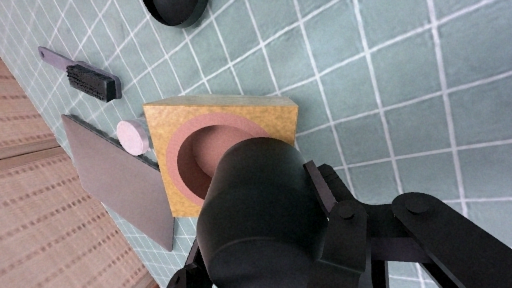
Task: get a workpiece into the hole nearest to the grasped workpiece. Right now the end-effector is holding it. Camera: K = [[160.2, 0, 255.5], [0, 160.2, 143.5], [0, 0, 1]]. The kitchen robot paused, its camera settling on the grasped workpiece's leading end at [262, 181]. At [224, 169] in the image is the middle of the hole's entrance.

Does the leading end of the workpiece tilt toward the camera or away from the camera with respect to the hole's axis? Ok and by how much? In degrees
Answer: 0 deg
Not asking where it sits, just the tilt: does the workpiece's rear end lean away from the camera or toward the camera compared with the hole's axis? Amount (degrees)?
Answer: 0 deg
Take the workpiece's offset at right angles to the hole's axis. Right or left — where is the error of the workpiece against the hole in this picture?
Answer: Right
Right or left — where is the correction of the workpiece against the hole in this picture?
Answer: Left
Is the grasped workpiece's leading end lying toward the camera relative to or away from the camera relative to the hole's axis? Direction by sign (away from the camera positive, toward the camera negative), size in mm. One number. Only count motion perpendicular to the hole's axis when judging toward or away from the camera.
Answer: 1
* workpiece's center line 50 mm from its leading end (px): [262, 238]
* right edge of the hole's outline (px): [270, 177]
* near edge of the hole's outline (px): [229, 125]
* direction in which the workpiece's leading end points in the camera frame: [0.04, -0.39, 0.92]
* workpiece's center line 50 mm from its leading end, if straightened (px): [263, 239]
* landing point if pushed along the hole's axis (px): [262, 177]
